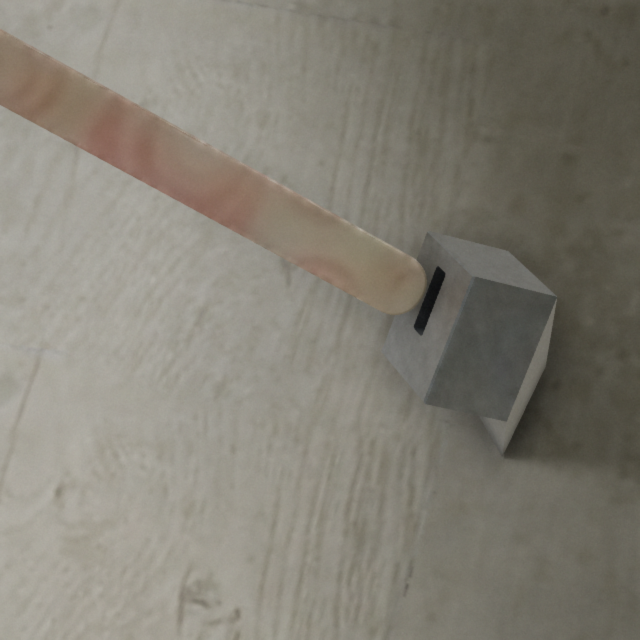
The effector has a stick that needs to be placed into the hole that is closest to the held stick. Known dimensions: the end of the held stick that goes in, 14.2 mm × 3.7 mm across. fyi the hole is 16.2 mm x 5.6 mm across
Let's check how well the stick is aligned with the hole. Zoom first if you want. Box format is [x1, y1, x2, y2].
[230, 170, 470, 410]
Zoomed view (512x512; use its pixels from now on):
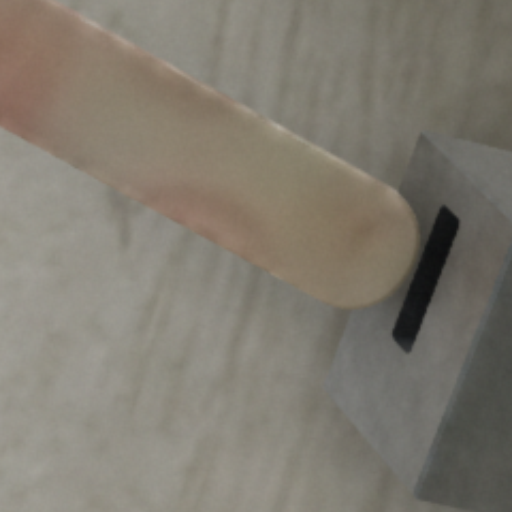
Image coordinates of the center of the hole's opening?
[425, 279]
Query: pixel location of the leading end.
[405, 271]
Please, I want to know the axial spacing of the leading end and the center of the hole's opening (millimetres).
2.7 mm
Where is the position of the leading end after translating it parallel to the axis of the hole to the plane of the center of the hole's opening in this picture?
[426, 276]
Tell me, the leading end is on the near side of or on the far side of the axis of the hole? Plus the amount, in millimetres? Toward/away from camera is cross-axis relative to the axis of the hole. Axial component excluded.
Near side, 0.1 mm
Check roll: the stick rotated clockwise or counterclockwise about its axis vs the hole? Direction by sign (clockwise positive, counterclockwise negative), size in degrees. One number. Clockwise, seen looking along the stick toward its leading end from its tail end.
-1
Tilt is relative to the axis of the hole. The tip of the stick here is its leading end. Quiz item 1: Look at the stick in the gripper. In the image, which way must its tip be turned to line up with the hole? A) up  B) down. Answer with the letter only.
A
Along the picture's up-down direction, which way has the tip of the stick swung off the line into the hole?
Downward
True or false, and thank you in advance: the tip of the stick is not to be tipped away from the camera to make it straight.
False
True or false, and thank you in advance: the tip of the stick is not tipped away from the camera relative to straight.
True
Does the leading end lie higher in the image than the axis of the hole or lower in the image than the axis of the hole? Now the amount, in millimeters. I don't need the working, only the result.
Higher, 0.4 mm
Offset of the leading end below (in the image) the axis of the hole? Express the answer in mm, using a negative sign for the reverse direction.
-0.4
